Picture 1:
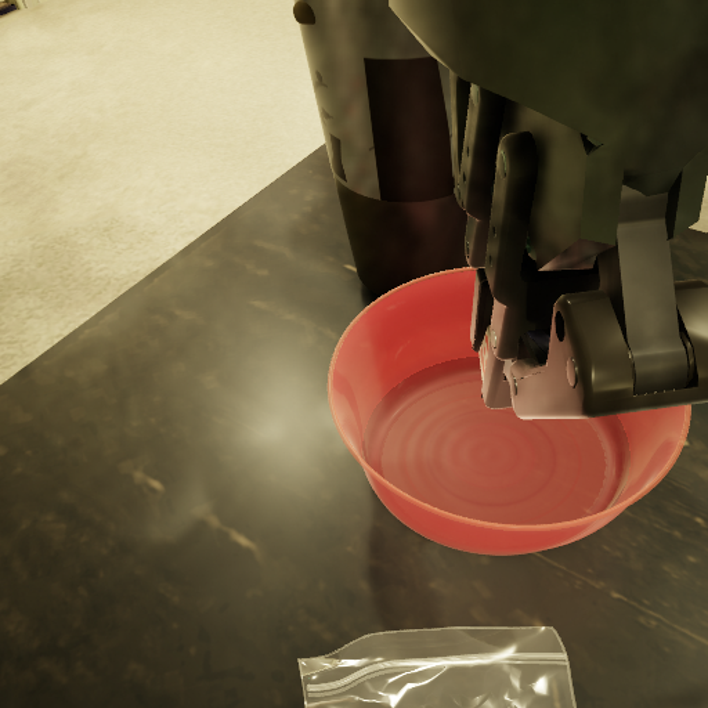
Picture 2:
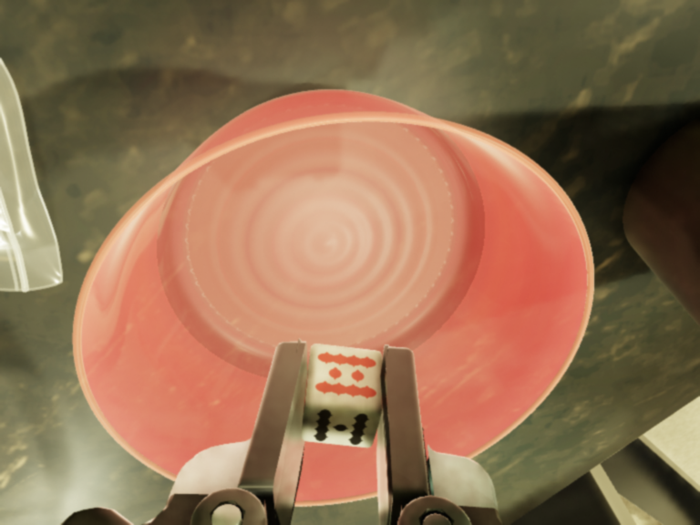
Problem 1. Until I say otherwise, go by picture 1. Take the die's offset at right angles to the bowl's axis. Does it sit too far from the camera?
No.
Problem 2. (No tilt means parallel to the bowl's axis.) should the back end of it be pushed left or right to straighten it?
left
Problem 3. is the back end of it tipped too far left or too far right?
right
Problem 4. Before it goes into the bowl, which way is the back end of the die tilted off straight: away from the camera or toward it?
The back end is tilted 9° toward the camera.
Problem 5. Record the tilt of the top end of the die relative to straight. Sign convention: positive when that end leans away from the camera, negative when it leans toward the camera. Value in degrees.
-9°
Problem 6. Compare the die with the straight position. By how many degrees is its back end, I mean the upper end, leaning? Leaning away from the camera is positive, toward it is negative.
-9°
